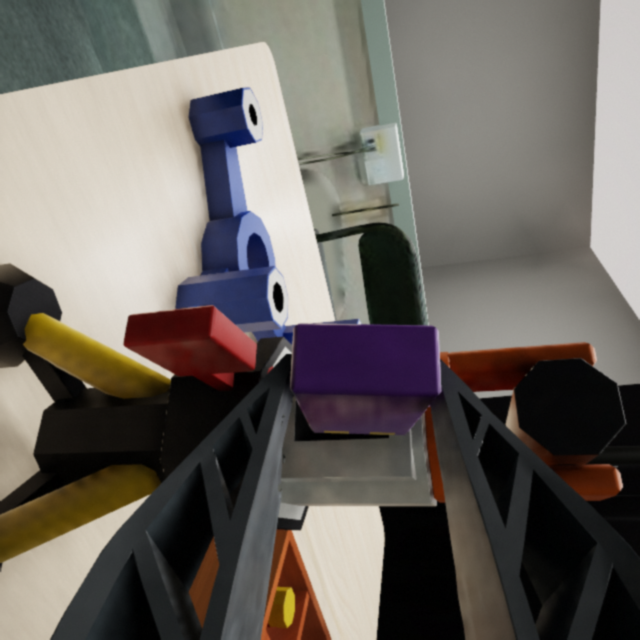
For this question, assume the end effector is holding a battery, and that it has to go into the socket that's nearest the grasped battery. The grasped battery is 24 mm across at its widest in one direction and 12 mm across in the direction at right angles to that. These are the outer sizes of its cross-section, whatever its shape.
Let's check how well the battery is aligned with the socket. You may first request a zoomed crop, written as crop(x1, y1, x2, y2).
crop(160, 190, 510, 540)
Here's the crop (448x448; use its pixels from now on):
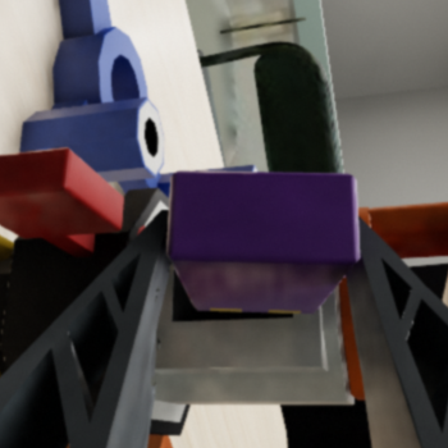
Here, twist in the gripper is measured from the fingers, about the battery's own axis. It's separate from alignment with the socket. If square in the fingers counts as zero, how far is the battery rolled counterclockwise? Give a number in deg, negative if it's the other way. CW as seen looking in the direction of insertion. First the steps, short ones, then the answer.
Across its leading end, its midline runs from x=194, y=280 to x=317, y=283
Square in the fingers, that would run from x=194, y=280 to x=316, y=283
So it's rolled about 0°
Final answer: 0
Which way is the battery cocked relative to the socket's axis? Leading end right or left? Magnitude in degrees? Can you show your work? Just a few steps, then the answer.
Leading end at x=255, y=281
30 mm back along its center line: x=259, y=248
If it were straight, that would be at x=214, y=238
The difference has a component of 43.1 px right
At about 6.34 px/mm, that's 43.1 / 6.34 = 6.8 mm
Its rear end leans asin(6.8 / 30) = 13° that way, so its leading end points left
Final answer: left, 13 degrees
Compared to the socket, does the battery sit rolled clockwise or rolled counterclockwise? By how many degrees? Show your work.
Across its leading end, its midline runs from x=194, y=280 to x=317, y=283
Matched to the socket, that would run from x=194, y=281 to x=316, y=281
So it's rolled about 2° clockwise
Final answer: clockwise, 2 degrees
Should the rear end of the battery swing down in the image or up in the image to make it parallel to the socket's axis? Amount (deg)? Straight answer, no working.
up, 3 degrees
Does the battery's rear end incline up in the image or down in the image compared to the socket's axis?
down
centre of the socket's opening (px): x=230, y=287
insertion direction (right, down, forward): [0.28, 0.38, 0.88]
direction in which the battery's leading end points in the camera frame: [0.05, 0.34, 0.94]
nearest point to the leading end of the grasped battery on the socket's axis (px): x=225, y=282
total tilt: 14 degrees
